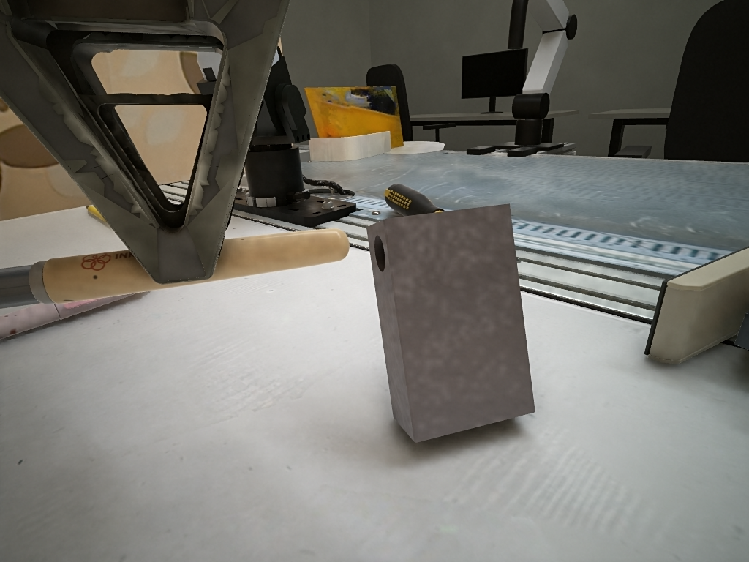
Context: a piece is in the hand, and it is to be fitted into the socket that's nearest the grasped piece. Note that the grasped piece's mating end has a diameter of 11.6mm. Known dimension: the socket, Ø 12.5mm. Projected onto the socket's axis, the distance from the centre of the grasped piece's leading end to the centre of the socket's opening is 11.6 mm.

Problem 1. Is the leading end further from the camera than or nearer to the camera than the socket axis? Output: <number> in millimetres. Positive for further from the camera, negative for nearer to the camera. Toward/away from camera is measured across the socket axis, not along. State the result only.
-7.4
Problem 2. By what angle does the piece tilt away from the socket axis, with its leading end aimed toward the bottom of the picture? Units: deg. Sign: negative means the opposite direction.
0
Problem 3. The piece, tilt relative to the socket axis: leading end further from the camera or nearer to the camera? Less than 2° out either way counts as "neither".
neither
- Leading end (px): [348, 243]
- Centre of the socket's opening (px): [379, 253]
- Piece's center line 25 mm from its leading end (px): [267, 253]
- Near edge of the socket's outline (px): [384, 253]
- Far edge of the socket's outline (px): [375, 253]
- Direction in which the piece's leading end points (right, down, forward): [0.96, -0.15, 0.24]
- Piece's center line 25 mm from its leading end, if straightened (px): [267, 254]
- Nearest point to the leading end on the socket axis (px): [346, 258]
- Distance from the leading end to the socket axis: 8.8 mm
